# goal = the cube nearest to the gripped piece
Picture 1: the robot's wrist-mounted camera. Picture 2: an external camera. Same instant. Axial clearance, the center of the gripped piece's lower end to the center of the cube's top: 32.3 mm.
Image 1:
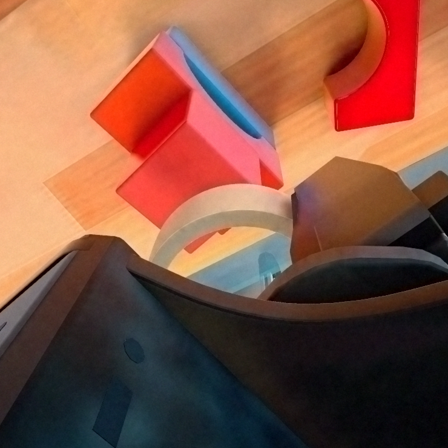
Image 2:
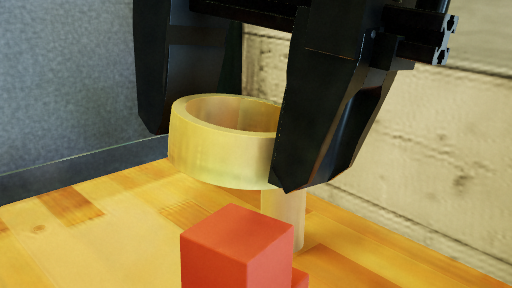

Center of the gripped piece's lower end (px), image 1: (241, 269)
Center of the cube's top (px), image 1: (188, 194)
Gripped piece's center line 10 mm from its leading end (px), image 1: (242, 291)
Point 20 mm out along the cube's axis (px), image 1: (182, 231)
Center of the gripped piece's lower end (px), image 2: (236, 159)
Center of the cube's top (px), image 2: (237, 228)
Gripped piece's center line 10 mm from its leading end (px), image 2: (241, 128)
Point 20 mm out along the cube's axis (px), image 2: (237, 176)
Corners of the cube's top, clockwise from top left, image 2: (177, 233), (230, 200), (295, 223), (247, 263)
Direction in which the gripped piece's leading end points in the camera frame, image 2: [-0.14, 0.93, 0.33]
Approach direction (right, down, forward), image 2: [-0.01, 0.93, 0.36]
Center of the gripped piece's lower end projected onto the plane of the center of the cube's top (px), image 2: (237, 252)
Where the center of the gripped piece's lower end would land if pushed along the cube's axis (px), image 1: (239, 202)

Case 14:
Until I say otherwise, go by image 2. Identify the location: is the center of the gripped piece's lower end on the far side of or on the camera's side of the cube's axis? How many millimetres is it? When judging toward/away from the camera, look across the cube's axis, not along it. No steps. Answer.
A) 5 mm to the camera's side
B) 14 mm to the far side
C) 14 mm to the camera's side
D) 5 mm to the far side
C

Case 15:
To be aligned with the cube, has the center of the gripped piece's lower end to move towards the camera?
No

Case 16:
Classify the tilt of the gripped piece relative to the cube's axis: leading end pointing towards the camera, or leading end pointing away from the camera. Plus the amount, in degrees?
Towards, 1 degree

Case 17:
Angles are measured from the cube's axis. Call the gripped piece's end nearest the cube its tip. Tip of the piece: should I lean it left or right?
Right.
